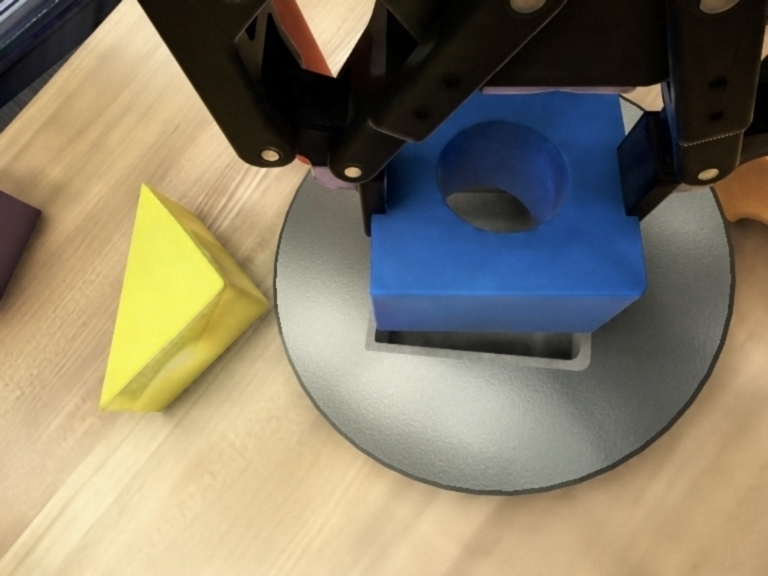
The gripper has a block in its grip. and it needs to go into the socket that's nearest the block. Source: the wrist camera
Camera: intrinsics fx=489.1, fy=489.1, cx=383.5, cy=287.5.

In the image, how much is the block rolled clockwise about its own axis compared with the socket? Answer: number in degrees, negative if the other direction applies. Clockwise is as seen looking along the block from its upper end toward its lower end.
-6.6
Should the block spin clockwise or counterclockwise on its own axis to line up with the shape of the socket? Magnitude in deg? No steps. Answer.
Clockwise, 6.6°
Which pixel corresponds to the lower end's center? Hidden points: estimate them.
[482, 231]
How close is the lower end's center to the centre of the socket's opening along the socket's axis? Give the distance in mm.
15.3 mm
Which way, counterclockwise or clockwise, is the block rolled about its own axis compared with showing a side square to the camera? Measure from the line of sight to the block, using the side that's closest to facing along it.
Counterclockwise
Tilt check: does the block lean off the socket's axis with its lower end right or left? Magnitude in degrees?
Left, 11.1°
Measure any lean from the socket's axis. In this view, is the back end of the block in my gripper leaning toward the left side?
No
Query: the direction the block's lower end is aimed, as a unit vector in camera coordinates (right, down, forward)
[0.04, 0.33, 0.94]
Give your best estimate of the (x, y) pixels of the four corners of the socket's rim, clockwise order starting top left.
[396, 167], [585, 167], [581, 361], [373, 342]
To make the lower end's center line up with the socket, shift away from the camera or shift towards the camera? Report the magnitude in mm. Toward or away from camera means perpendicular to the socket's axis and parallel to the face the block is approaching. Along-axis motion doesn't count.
Towards, 3.4 mm
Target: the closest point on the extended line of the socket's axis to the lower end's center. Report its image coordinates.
[478, 240]
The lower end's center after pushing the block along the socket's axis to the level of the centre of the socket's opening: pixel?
[483, 246]
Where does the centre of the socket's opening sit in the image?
[479, 254]
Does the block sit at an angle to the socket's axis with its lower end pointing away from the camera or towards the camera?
Towards
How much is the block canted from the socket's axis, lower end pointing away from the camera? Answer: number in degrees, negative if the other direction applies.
-2.5
